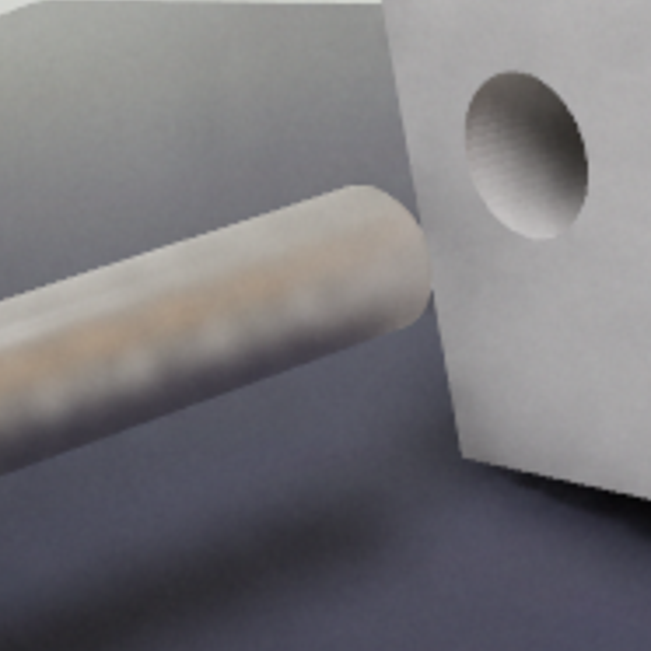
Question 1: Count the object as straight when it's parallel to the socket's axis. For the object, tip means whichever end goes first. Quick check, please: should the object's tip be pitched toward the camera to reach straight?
Yes
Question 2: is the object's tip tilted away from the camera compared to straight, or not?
yes
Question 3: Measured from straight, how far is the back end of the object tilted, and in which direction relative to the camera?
4°, toward the camera
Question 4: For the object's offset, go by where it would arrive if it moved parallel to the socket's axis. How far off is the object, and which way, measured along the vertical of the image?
4.5 mm toward the bottom
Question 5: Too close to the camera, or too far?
Too far.
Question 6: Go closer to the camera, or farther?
Closer.
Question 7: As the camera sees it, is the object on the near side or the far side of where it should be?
the far side
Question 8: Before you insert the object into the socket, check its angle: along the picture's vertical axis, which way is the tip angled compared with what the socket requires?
Up
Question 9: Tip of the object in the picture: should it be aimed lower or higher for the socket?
lower
